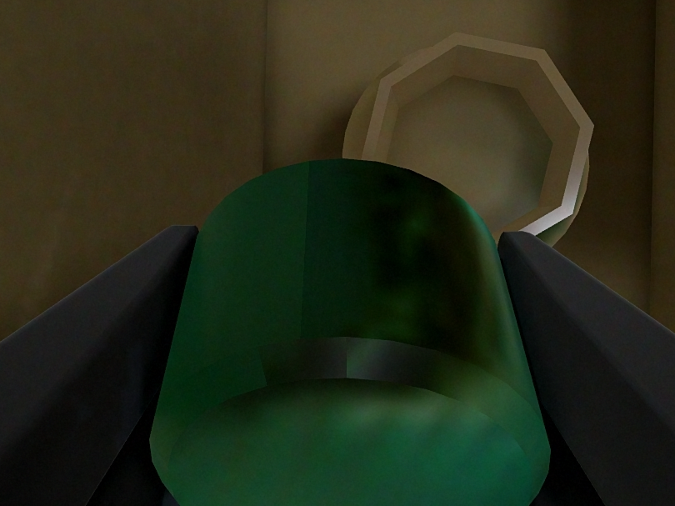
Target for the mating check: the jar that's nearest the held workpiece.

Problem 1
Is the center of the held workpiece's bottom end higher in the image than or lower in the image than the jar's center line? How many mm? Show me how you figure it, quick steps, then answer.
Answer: Lower end at (345, 281), jar at (474, 144)
Gap along the axis ≈ 10.6 mm
Pushed straight on, it lands at (356, 271)
Its miss has a component of 127.1 px toward the bottom of the picture
Scale that way ≈ 8.52 px/mm
Offset = 127.1 / 8.52 = 14.9 mm
=> lower, 14.9 mm
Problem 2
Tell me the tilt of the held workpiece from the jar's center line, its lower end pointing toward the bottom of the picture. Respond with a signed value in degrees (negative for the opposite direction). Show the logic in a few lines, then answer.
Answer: Lower end at (345, 281)
20 mm back along its center line: (343, 456)
If it were straight, that would be at (313, 310)
The difference has a component of 159.0 px toward the bottom of the picture
At about 12.79 px/mm, that's 159.0 / 12.79 = 12.4 mm
Its rear end leans asin(12.4 / 20) = 38° that way, so its lower end points toward the top of the picture
=> -38
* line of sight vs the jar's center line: 6°
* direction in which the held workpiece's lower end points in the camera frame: [0.04, -0.60, 0.80]
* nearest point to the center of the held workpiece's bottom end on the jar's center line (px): (480, 136)
